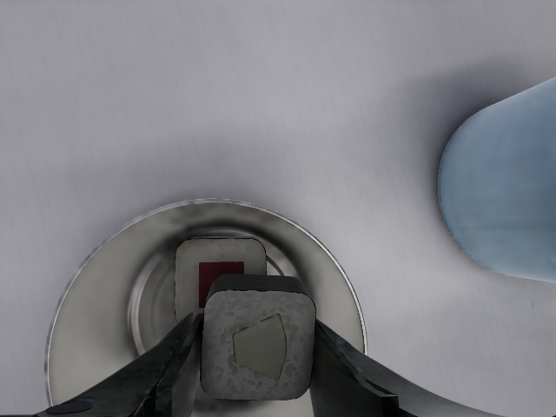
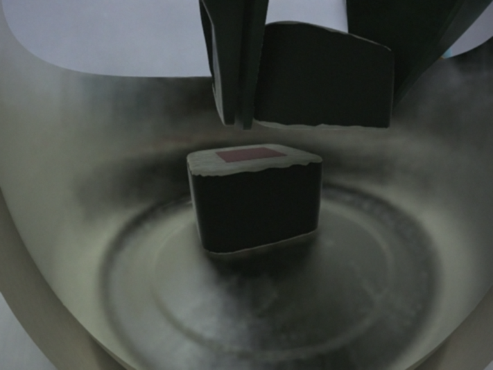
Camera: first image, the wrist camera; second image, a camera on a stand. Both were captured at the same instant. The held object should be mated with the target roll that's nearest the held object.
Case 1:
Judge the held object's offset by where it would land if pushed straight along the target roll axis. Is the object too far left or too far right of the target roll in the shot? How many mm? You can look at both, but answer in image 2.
Right, 20.7 mm
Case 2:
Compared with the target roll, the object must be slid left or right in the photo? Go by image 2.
Left
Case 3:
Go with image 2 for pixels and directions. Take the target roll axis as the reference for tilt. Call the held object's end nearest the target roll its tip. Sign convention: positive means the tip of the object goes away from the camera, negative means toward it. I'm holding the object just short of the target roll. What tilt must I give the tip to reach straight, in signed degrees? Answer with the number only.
-5
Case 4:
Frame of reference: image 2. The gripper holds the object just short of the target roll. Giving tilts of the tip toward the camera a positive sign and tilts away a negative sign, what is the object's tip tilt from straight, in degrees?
-5°
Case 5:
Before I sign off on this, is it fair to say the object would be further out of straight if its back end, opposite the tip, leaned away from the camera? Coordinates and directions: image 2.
No
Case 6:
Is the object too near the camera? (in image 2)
Yes
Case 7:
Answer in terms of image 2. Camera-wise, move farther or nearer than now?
Farther
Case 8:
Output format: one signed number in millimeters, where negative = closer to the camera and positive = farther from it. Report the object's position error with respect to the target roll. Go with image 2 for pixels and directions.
-5.7
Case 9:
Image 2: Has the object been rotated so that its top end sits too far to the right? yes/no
yes
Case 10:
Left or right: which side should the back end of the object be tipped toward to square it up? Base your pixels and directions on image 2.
Left
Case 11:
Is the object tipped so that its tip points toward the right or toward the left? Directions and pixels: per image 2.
Its tip points toward the left.
